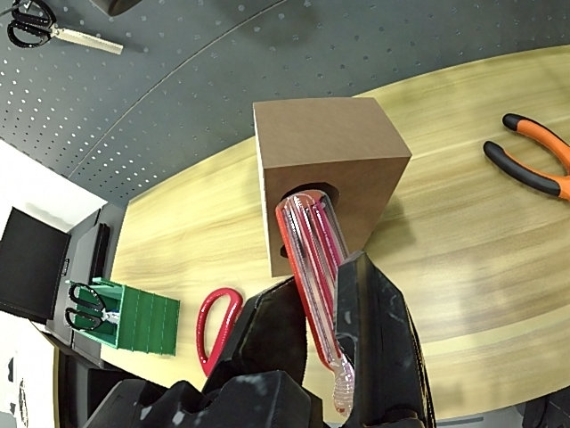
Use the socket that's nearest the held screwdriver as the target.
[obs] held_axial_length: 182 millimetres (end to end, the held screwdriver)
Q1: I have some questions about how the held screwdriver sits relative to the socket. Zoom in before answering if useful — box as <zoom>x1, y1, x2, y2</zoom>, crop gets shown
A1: <zoom>190, 100, 430, 340</zoom>
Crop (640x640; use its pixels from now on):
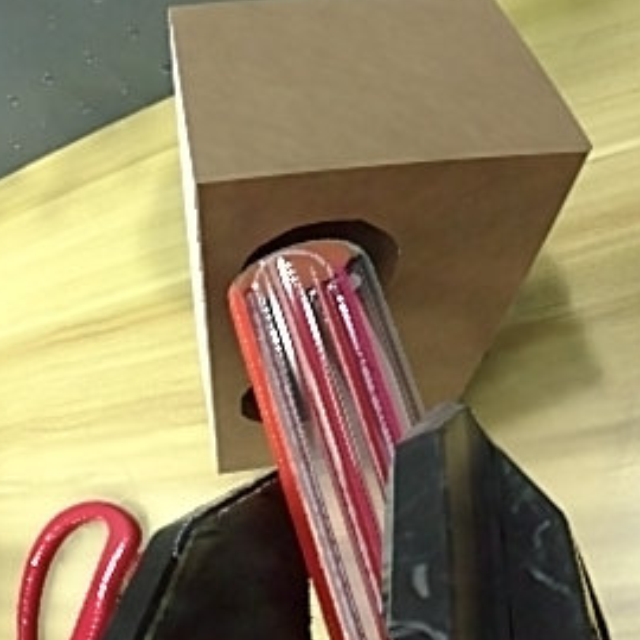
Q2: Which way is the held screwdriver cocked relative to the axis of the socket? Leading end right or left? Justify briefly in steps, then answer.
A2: Leading end at (293, 266)
30 mm back along its center line: (357, 458)
If it were straight, that would be at (337, 451)
The difference has a component of 17.2 px right
At about 7.42 px/mm, that's 17.2 / 7.42 = 2.3 mm
Its tail end leans asin(2.3 / 30) = 4° that way, so its leading end points left
So: Left
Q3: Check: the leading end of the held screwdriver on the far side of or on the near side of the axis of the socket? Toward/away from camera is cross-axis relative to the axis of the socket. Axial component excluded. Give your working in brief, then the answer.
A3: Leading end at (293, 266), socket at (320, 273)
Gap along the axis ≈ 2.4 mm
Pushed straight in, it lands at (290, 254)
Its miss has a component of 26.2 px to the near side
Scale that way ≈ 3.69 px/mm
Offset = 26.2 / 3.69 = 7.1 mm
So: Near side
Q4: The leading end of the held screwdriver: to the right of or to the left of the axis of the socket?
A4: Left
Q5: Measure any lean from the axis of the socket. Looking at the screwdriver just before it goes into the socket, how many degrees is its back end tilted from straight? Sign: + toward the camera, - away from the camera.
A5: -14°
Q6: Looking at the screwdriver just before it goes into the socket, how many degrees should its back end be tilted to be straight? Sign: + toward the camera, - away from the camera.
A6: +14°
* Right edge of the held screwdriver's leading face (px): (359, 244)
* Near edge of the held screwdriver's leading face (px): (287, 239)
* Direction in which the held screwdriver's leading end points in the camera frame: [-0.28, -0.90, 0.33]
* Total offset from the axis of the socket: 8.0 mm
